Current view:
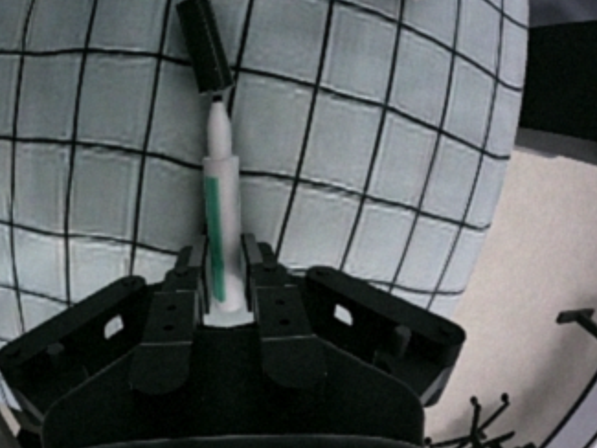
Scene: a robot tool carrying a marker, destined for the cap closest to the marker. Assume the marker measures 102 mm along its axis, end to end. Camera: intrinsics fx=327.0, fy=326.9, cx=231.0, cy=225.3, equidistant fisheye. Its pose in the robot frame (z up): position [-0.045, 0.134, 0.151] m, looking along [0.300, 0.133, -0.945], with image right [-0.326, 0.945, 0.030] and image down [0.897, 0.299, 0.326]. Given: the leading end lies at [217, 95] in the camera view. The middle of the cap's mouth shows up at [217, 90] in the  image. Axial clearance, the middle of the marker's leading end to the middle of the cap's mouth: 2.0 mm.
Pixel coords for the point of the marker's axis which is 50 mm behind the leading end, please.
[223, 207]

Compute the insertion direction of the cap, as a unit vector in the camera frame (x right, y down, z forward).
[-0.25, -0.91, -0.32]

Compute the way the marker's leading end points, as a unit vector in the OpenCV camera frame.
[-0.05, -0.94, -0.34]

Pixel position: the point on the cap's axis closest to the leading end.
[218, 94]

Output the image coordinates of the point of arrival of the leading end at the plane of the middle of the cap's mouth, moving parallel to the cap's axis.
[215, 90]

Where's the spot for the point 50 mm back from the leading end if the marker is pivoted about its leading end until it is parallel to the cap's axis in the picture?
[245, 204]

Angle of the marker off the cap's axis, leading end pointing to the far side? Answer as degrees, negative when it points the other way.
-1

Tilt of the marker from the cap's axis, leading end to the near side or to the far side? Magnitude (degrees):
Near side, 1 deg

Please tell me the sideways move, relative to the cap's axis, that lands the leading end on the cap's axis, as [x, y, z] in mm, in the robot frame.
[-0.3, 0.4, 0.2]

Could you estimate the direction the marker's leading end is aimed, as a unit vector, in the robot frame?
[-0.93, -0.37, 0.01]

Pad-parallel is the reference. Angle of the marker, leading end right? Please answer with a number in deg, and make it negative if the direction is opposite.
0

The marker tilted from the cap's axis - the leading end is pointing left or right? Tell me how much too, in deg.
Right, 12 deg

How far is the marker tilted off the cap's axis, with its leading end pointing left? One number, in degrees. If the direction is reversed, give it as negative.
-12
